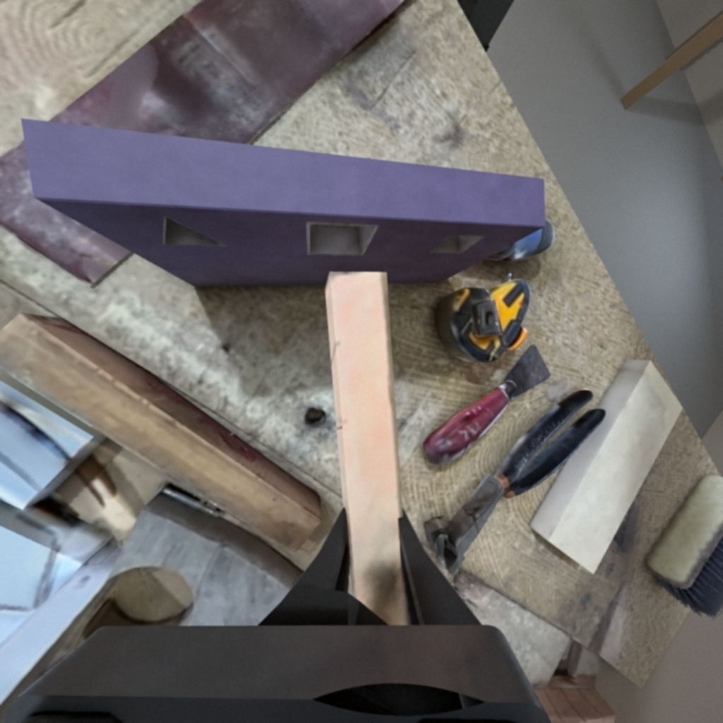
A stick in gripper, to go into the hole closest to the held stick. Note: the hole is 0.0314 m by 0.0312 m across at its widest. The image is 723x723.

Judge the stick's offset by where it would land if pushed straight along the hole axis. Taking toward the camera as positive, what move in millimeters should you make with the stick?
-10.1 mm
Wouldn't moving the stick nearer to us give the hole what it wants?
No
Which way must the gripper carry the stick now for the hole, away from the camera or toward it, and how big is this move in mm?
Away from the camera, 10.1 mm.
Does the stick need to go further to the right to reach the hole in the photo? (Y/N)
N
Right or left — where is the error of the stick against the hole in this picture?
Right
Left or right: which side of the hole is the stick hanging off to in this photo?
right
